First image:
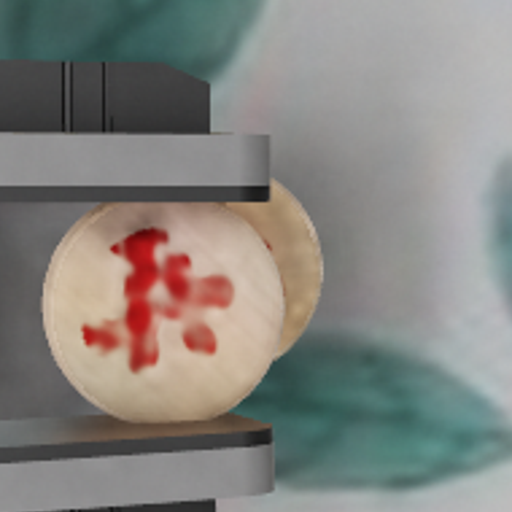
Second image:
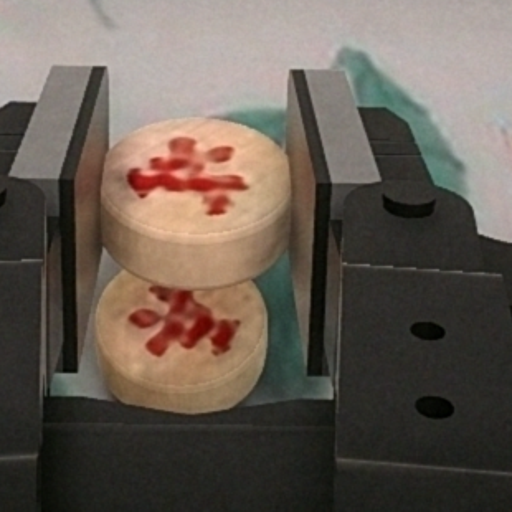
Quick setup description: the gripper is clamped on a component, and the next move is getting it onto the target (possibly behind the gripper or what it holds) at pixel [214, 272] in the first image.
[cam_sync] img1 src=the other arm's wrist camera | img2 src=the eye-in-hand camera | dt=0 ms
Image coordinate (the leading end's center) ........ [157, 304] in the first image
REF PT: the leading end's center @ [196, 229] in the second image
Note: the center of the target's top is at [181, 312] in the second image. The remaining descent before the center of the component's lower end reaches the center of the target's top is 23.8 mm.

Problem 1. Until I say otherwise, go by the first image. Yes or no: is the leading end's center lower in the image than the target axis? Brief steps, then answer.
Leading end at [157, 304], target at [214, 272]
Gap along the axis ≈ 23.8 mm
Pushed straight on, it lands at [165, 291]
Its miss has a component of 18.9 px toward the bottom of the picture
Scale that way ≈ 8.78 px/mm
Offset = 18.9 / 8.78 = 2.2 mm
Answer: Yes
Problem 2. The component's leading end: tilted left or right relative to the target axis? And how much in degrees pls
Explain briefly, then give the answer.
Leading end at [157, 304]
10 mm back along its center line: [169, 311]
If it were straight, that would be at [153, 311]
The difference has a component of 15.2 px right
At about 9.73 px/mm, that's 15.2 / 9.73 = 1.6 mm
Its back end leans asin(1.6 / 10) = 9° that way, so its leading end points left
Answer: 9° left
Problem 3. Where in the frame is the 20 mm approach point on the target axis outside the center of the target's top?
[210, 282]
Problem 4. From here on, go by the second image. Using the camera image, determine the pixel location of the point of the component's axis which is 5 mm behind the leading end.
[196, 198]
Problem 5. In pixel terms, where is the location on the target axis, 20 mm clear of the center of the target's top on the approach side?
[180, 217]
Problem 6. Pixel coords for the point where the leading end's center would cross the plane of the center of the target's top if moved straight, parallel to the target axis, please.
[195, 345]
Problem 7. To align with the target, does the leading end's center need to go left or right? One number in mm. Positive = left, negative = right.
2.0
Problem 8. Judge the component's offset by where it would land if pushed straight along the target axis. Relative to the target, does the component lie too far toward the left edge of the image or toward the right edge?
It lies too far toward the right edge.
